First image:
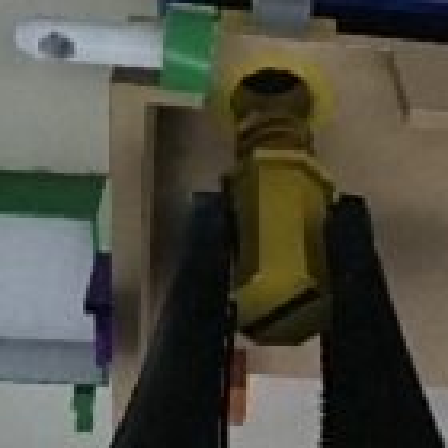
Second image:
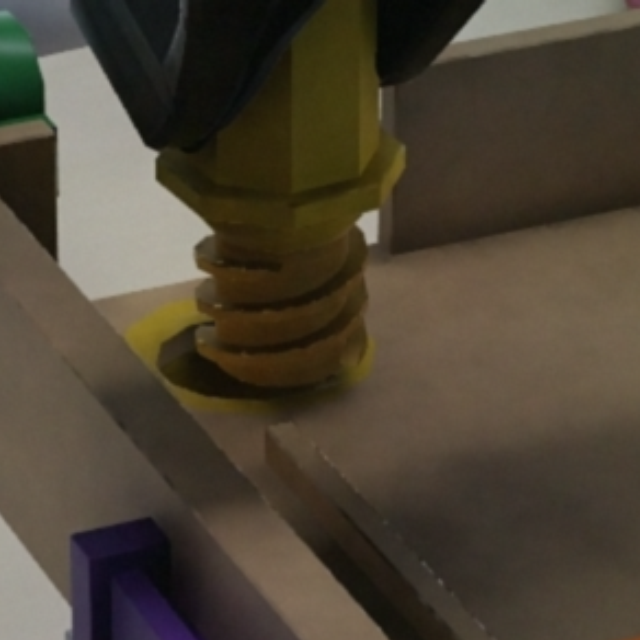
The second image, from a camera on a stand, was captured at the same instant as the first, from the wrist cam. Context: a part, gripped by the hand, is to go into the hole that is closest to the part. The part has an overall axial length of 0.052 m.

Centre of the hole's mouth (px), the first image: (271, 106)
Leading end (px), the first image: (273, 133)
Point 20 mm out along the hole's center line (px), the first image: (274, 161)
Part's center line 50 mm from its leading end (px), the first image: (279, 302)
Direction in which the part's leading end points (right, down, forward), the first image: [0.01, -0.58, 0.81]
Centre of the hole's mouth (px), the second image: (247, 351)
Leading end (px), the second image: (281, 356)
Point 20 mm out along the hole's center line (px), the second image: (248, 184)
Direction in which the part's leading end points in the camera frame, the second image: [0.02, 0.88, 0.48]
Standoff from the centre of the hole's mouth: 2.3 mm
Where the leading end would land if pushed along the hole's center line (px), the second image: (281, 375)
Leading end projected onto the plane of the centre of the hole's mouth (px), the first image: (273, 128)

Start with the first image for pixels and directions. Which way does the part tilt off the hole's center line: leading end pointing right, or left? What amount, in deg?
0°

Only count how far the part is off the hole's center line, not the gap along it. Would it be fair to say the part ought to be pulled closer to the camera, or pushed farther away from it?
pulled

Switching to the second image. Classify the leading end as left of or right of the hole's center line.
Right

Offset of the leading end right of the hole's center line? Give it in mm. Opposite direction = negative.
+3.6

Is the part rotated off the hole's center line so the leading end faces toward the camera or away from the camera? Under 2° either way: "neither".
neither

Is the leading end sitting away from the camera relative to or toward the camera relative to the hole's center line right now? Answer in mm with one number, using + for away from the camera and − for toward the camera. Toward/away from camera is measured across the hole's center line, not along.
-5.2
